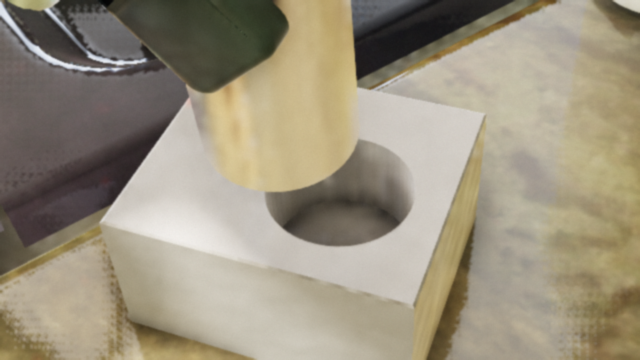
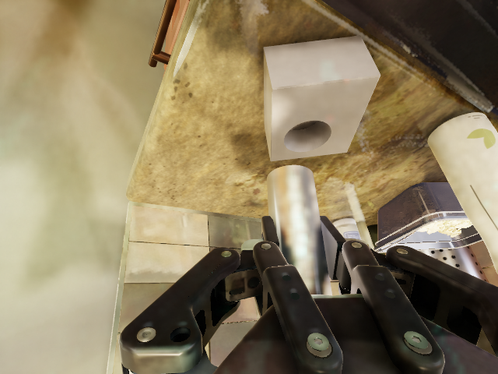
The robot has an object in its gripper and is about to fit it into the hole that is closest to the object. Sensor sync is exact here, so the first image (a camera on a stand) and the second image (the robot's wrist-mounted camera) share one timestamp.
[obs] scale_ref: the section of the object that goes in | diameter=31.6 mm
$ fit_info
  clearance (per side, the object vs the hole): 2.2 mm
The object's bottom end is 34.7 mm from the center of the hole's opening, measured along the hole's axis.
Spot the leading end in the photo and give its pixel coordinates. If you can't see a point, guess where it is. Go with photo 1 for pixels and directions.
(280, 132)
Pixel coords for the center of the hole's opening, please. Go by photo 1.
(339, 188)
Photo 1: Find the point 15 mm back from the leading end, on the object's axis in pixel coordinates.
(272, 77)
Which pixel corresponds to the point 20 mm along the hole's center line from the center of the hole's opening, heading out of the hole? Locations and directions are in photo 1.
(337, 126)
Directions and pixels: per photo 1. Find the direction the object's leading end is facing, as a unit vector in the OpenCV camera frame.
[0.07, 0.63, 0.77]
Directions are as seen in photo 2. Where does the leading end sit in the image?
(289, 177)
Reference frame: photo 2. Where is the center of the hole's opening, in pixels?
(307, 137)
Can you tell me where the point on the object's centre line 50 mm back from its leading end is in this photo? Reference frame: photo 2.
(297, 250)
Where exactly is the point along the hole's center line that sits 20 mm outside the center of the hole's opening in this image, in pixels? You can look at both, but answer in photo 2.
(313, 159)
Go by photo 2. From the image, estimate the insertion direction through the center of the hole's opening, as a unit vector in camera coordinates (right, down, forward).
[-0.10, -0.87, 0.49]
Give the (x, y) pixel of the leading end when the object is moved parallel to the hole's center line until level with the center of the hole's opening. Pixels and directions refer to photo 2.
(281, 137)
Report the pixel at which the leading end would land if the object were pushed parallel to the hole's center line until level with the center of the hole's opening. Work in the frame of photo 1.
(292, 245)
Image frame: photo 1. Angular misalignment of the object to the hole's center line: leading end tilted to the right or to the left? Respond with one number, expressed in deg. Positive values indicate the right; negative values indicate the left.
1.5
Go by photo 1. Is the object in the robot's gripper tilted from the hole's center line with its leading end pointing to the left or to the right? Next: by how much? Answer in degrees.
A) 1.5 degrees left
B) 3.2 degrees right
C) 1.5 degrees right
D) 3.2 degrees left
C
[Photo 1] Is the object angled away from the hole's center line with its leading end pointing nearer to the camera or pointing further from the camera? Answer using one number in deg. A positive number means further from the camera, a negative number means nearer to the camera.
4.8
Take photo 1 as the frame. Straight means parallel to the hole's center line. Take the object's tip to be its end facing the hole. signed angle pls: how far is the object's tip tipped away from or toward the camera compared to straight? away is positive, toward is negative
+4.8°
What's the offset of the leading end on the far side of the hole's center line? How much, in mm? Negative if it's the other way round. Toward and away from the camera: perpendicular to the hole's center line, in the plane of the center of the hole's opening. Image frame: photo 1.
-17
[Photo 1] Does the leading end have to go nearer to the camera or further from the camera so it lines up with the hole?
Further
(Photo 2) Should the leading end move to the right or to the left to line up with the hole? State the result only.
Right
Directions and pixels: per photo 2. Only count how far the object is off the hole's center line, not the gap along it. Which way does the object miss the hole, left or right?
left
